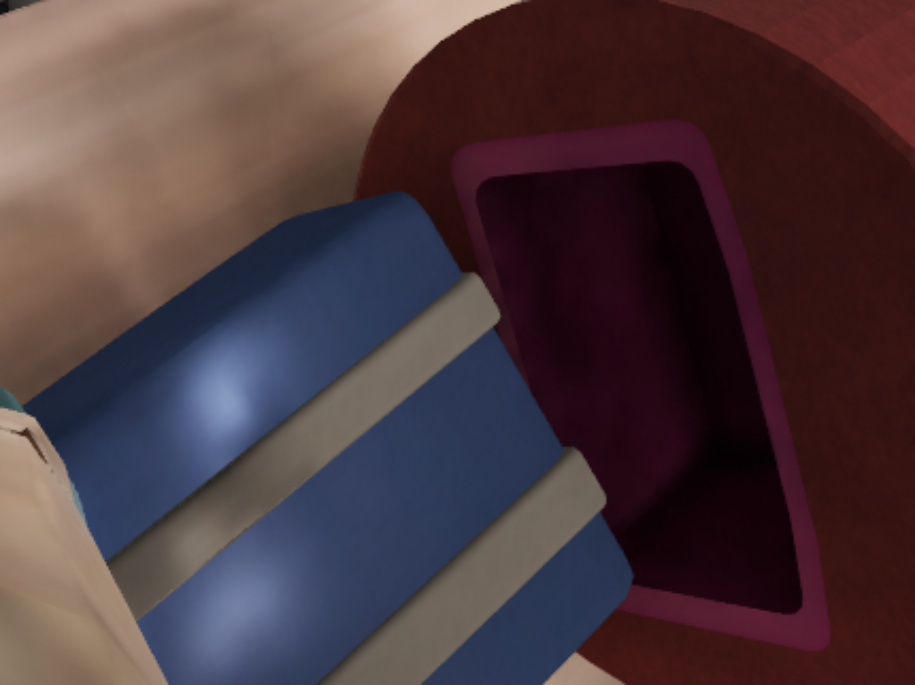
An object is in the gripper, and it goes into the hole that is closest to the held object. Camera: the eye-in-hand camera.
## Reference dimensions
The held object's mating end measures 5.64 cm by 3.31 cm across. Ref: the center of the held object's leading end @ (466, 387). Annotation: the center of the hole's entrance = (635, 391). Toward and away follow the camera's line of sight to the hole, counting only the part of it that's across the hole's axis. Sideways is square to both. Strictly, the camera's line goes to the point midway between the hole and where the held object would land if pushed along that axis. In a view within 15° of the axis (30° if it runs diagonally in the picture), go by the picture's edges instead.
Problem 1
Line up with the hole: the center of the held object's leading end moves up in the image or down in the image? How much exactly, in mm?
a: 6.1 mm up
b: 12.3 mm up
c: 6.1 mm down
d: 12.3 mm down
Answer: d
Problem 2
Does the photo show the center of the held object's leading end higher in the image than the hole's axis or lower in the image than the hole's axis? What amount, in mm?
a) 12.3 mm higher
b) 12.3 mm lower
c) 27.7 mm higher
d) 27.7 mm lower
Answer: a
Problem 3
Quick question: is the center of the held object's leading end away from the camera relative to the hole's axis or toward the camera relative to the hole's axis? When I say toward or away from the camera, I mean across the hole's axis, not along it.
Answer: Away
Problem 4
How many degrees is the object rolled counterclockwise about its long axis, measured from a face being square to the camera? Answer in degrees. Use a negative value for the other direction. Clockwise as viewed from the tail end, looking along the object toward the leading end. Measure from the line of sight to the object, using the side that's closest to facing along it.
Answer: -21
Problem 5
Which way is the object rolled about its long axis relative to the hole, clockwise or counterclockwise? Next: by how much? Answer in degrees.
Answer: 9° counterclockwise
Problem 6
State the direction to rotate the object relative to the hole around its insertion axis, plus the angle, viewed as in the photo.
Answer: clockwise, 9°
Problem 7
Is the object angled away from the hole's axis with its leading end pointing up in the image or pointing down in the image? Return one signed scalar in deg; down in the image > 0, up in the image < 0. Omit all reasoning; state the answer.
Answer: -5
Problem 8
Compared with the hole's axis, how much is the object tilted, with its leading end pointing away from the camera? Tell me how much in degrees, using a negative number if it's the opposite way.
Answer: -12
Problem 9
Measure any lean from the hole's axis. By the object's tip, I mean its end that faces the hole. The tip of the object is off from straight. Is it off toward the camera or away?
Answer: toward
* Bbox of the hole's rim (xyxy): [468, 157, 816, 620]
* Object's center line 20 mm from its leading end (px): (350, 485)
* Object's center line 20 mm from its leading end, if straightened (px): (353, 462)
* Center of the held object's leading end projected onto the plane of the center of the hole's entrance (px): (539, 338)
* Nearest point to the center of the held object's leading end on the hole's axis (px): (564, 445)
